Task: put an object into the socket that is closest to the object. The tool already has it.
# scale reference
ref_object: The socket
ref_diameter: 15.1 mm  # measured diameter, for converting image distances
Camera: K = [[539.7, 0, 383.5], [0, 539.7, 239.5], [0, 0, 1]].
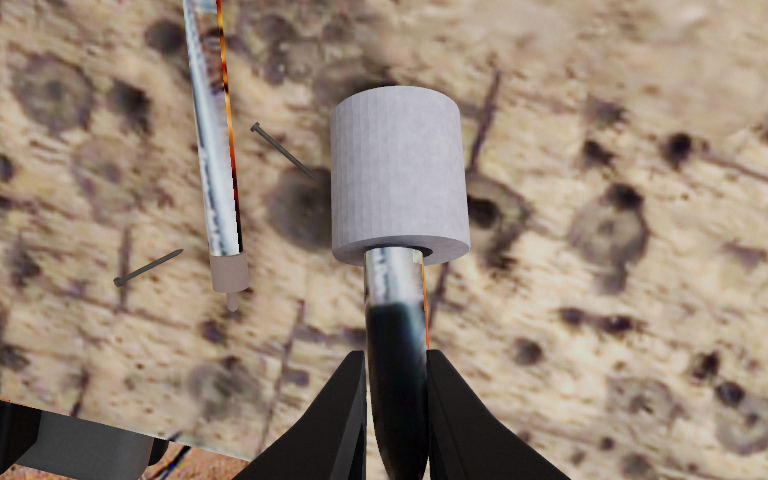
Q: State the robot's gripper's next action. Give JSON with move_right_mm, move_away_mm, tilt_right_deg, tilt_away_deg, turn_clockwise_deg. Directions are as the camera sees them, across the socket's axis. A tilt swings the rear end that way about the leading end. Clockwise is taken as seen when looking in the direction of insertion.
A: {"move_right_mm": 1.8, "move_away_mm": 4.9, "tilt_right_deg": 0, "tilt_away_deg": -1, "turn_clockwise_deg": 0}
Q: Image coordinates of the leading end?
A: (393, 253)
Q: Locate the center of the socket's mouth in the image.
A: (401, 253)
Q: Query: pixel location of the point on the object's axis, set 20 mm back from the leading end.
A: (396, 342)
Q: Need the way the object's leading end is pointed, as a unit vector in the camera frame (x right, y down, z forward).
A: [-0.03, -0.97, 0.25]
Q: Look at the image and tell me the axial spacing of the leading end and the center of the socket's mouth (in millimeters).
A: 1
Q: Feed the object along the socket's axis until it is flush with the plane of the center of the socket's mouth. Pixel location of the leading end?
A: (393, 248)
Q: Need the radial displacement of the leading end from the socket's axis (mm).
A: 5
